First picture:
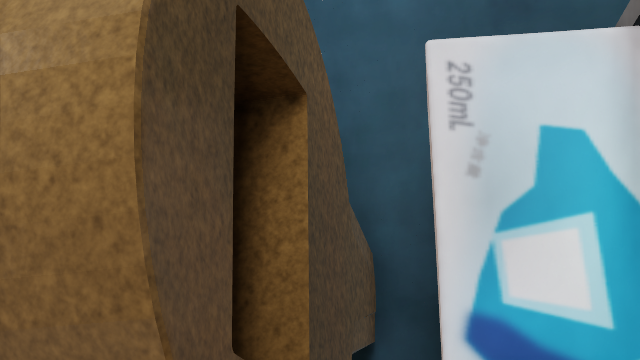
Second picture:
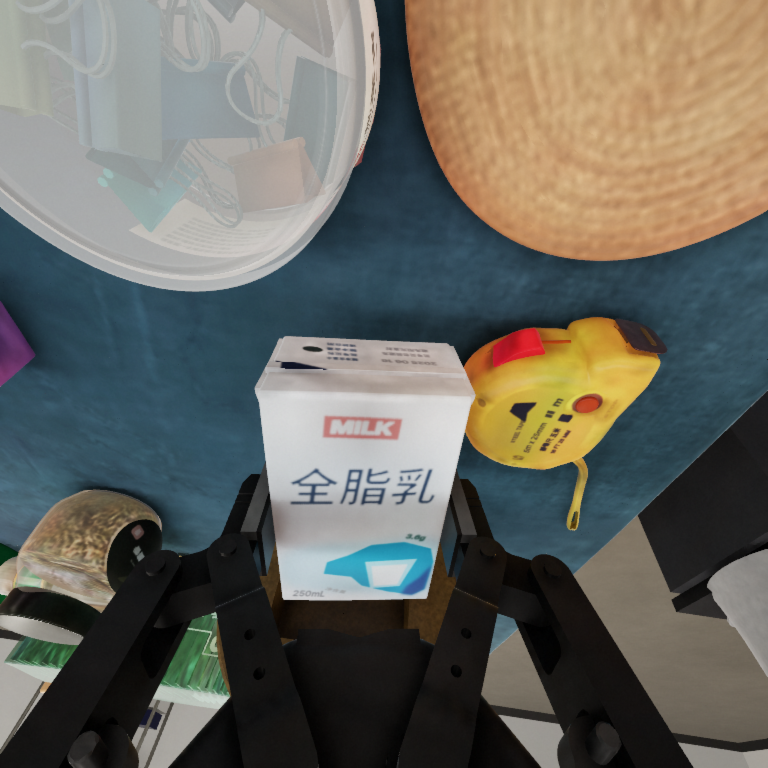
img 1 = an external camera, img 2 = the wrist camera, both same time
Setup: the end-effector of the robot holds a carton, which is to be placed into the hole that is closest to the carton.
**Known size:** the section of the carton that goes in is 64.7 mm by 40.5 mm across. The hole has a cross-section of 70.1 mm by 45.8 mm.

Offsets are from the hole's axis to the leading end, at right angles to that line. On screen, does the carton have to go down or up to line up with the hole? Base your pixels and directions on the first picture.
Up
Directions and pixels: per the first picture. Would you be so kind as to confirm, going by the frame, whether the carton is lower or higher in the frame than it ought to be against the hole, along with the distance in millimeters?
Lower, 7.6 mm
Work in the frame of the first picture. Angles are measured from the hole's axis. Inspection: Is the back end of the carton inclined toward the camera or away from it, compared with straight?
The back end is inclined 10° away from the camera.
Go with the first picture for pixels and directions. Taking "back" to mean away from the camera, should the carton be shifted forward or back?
forward
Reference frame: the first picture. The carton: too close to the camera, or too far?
Too far
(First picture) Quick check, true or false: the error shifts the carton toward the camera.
False
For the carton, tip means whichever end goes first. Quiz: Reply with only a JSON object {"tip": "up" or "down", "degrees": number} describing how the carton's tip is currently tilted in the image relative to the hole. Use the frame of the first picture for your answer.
{"tip": "up", "degrees": 3}
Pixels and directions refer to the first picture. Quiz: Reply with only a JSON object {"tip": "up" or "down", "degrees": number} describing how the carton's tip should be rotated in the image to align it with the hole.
{"tip": "down", "degrees": 3}
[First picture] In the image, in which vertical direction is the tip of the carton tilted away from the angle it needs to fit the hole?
Up
